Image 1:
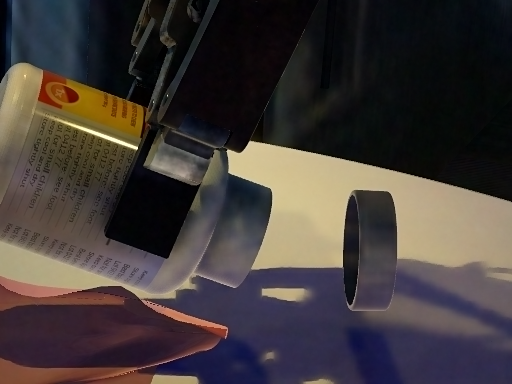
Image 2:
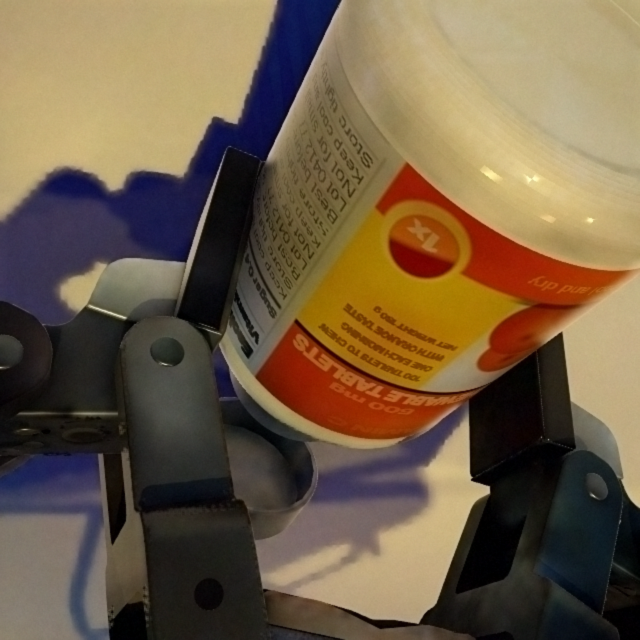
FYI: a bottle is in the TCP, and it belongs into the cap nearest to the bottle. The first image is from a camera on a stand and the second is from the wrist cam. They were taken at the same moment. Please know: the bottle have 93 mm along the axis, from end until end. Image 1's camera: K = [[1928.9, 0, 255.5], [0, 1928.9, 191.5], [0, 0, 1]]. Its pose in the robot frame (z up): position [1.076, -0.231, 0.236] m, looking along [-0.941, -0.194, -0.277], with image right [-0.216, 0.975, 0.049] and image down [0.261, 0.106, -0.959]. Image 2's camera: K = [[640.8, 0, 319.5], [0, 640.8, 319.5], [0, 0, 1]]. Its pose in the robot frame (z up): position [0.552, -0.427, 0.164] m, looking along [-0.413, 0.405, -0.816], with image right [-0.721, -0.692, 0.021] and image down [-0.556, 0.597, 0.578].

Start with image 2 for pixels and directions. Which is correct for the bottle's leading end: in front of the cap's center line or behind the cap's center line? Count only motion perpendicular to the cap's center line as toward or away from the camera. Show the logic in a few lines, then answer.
Image 2: leading end at [299, 372], cap at [252, 451]
Image 1: leading end at [251, 237], cap at [351, 250]
Let g be the gap along the axis, d the offset away from image 2's camera, and s the offset to the right in image 2
s ≈ -0.5 mm
In image 2 it looks 21.2 mm out along the axis: 0.72 g + 0.69 d = 21.2
In image 1 it looks 32.8 mm out along the axis: 0.99 g + 0.09 d + 0.11 s = 32.8
Solving: g = 33.6 mm, d = -4.3 mm
So: in front
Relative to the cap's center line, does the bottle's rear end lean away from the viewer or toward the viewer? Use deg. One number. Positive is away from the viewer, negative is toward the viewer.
-19
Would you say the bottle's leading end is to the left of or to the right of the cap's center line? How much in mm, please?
0.5 mm left
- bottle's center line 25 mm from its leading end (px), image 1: [180, 212]
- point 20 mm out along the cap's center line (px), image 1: [291, 248]
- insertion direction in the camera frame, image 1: [1.00, 0.03, 0.09]
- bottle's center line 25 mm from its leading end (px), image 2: [344, 318]
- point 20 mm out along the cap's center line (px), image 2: [283, 401]
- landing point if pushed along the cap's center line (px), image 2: [244, 460]
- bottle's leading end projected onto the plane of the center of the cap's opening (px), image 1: [352, 240]
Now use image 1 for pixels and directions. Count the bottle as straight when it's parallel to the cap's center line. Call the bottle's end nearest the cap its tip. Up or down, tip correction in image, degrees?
Up 18°
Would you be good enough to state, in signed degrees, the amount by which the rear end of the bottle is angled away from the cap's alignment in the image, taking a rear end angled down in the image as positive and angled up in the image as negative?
-18°
